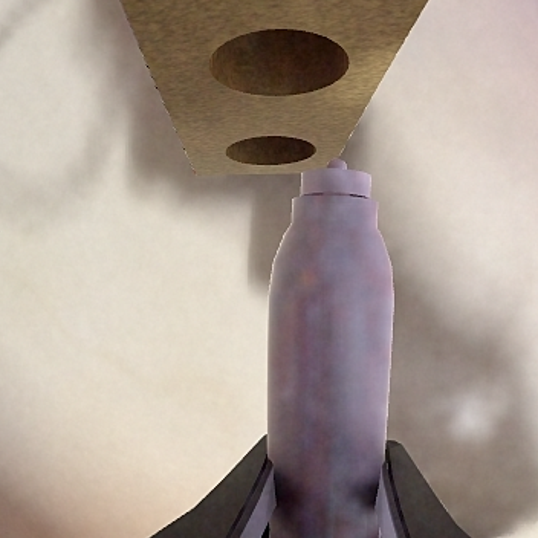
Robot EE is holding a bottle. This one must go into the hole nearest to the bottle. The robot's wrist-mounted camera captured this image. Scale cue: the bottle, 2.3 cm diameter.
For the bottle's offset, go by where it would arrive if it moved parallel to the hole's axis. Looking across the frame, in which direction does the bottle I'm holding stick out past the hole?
To the right.
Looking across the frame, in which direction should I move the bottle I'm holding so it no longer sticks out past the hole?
To the left.
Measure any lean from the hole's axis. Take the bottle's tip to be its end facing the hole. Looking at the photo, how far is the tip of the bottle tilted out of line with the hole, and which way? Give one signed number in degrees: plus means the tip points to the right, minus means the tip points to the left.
4.4°
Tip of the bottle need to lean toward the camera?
No
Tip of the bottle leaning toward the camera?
Yes
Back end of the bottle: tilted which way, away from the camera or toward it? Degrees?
Away from the camera, 5.7°
